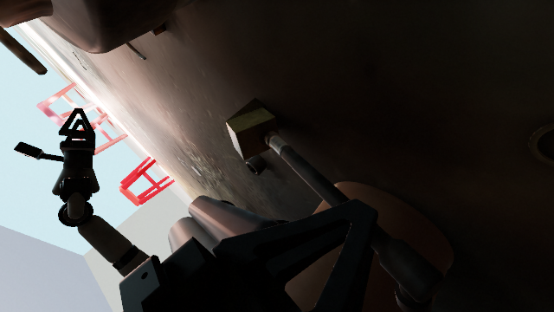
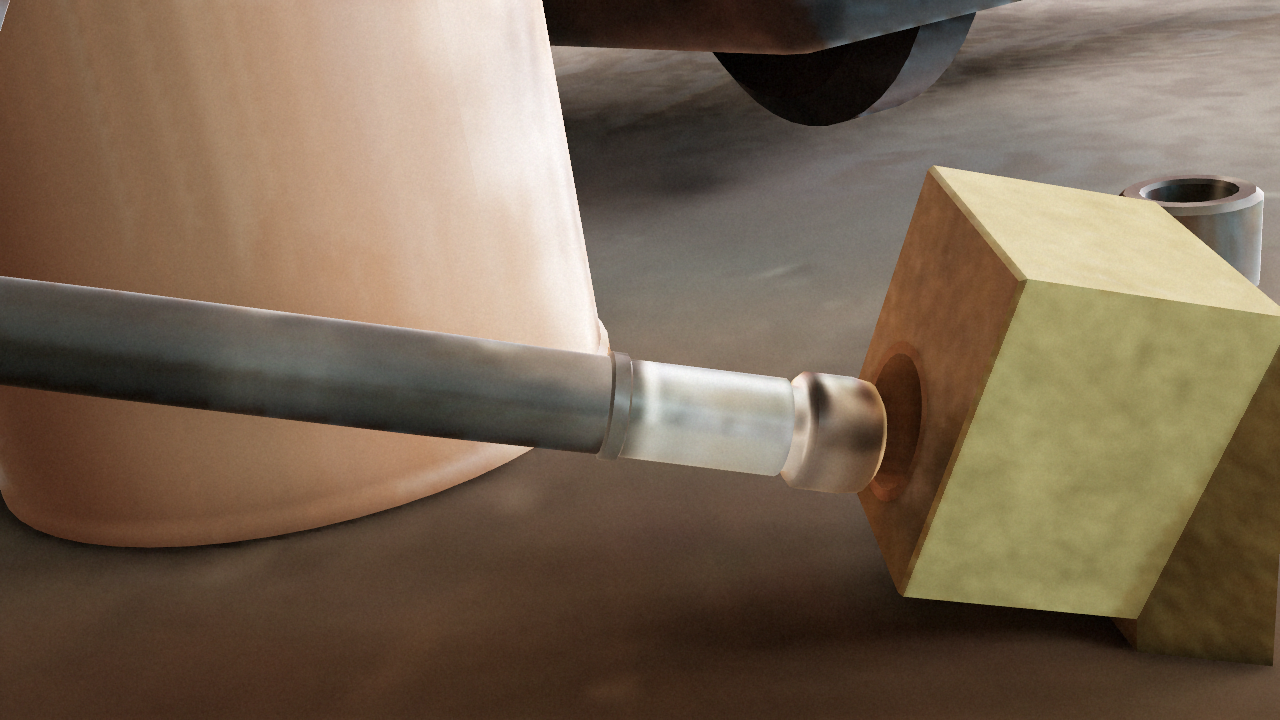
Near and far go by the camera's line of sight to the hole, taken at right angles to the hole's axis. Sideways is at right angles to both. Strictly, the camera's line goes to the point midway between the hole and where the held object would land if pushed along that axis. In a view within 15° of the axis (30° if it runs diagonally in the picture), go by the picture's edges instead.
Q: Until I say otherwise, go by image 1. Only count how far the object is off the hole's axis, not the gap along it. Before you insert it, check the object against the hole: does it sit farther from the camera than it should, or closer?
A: Farther
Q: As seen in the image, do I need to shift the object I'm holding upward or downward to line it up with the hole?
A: downward
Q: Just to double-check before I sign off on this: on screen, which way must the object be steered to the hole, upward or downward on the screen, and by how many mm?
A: Downward, 2.4 mm
